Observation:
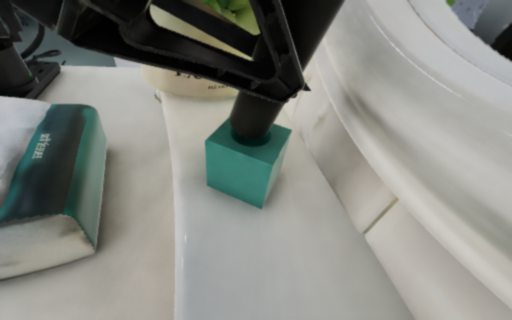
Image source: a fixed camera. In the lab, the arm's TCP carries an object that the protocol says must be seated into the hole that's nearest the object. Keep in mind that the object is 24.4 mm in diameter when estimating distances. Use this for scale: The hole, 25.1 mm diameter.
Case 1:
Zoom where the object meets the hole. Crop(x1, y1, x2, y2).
crop(170, 0, 430, 260)
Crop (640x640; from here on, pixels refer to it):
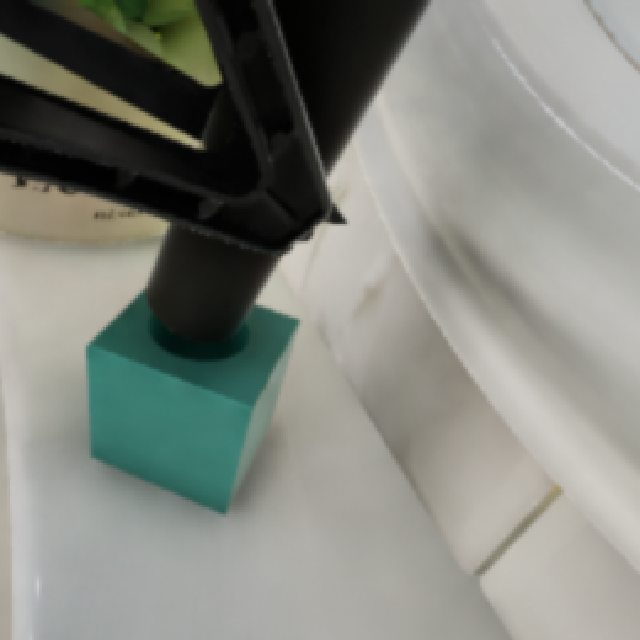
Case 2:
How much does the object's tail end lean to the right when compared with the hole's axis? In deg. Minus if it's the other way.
15
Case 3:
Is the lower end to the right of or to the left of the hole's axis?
left
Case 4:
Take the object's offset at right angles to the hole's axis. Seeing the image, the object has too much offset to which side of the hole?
The left
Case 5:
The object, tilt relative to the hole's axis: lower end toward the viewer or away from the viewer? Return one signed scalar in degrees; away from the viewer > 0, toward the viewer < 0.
5
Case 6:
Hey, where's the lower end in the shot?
x=193, y=305
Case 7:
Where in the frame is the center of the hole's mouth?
x=199, y=328
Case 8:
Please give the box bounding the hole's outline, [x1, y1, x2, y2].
[148, 299, 249, 361]
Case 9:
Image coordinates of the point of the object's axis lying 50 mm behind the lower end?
x=293, y=97
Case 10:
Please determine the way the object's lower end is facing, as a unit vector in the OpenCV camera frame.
[-0.37, 0.60, 0.71]
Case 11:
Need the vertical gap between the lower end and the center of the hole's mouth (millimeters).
6 mm
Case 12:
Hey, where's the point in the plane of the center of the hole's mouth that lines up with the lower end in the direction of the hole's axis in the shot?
x=191, y=325
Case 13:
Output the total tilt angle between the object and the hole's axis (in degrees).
15°
